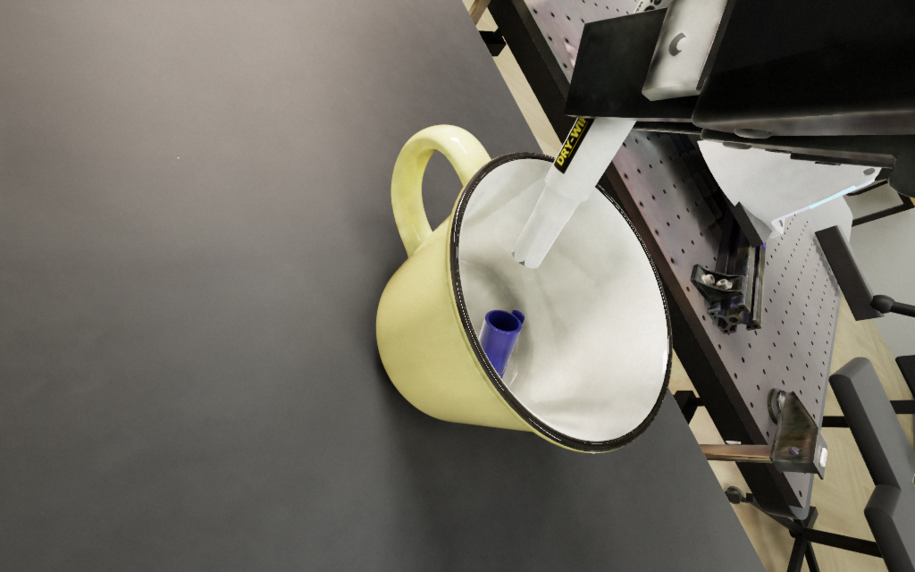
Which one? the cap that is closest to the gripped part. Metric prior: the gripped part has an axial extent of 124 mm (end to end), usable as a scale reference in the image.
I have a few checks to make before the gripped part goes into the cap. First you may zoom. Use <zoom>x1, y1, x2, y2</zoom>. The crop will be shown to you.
<zoom>430, 140, 700, 410</zoom>
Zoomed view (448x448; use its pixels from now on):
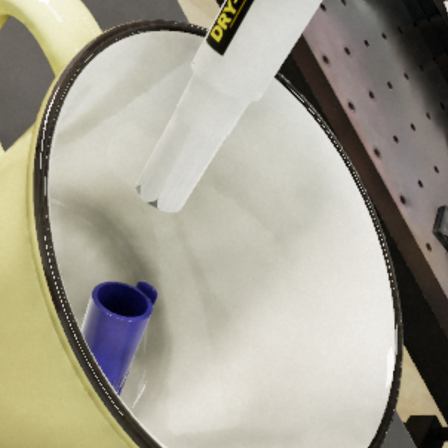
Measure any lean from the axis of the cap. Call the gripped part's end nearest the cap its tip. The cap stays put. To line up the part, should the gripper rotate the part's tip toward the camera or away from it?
Rotate the tip 5.6° toward the camera.
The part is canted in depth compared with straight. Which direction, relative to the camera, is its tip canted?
Away from the camera
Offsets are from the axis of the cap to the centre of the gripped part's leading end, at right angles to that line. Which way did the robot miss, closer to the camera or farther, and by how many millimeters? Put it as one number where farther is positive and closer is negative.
+3.9 mm
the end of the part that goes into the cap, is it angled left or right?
left
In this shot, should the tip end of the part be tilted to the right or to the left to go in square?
It should be tilted to the right.
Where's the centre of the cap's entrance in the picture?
(122, 299)
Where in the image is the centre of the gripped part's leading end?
(158, 195)
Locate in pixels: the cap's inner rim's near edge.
(117, 314)
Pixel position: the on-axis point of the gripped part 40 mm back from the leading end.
(253, 32)
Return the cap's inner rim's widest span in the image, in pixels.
53 px
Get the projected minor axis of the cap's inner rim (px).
30 px
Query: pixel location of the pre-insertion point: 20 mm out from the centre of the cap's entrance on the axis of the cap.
(144, 233)
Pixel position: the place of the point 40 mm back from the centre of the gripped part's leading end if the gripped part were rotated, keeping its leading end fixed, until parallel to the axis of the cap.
(219, 16)
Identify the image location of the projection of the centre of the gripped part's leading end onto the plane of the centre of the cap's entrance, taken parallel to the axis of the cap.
(126, 291)
